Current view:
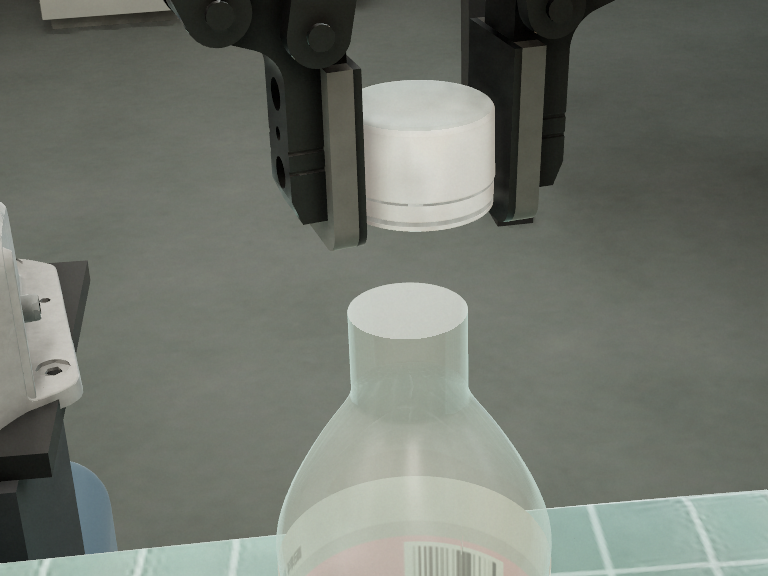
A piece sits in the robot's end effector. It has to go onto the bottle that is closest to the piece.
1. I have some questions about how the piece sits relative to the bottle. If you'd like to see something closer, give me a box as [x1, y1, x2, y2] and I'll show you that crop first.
[280, 70, 630, 420]
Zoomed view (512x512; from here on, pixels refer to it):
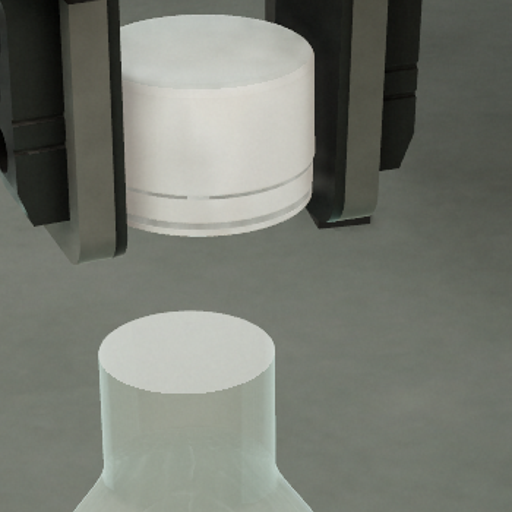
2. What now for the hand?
Shift the piece 3 mm left and 4 mm away from the camera. Then guide it straight on.
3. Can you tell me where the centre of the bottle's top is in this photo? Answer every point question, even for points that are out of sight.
(186, 350)
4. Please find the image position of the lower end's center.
(201, 191)
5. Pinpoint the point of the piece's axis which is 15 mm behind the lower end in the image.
(200, 89)
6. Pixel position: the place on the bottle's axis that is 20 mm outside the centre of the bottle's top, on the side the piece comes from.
(183, 227)
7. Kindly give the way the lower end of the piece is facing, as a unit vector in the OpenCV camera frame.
[0.02, 0.89, 0.45]
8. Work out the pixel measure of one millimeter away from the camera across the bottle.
3.2
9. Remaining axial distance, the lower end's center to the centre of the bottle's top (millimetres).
27 mm
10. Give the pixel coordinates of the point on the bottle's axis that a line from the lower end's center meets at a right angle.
(182, 179)
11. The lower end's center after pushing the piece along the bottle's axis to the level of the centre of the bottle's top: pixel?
(205, 364)
